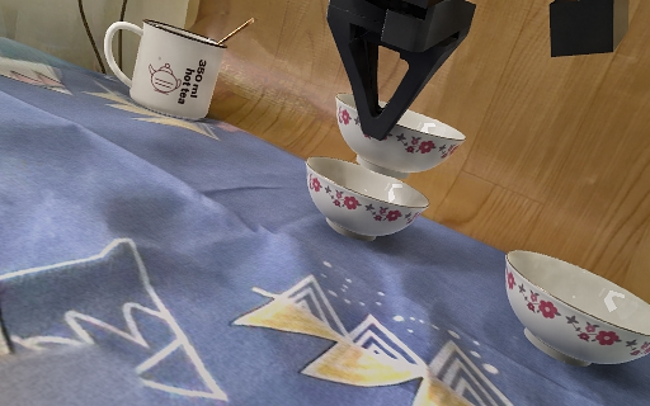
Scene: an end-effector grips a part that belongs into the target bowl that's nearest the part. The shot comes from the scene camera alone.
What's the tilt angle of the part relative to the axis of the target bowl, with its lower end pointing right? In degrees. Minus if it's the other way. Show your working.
Lower end at (382, 167)
30 mm back along its center line: (396, 126)
If it were straight, that would be at (397, 126)
The difference has a component of 0.8 px left
At about 1.49 px/mm, that's 0.8 / 1.49 = 0.5 mm
Its top leans asin(0.5 / 30) = 1° that way, so its lower end points right
Answer: 1
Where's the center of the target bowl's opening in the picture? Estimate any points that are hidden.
(368, 180)
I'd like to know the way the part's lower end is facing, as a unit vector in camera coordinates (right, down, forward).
[-0.29, 0.90, 0.32]
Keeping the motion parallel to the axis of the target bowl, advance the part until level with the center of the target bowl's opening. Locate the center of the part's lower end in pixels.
(376, 184)
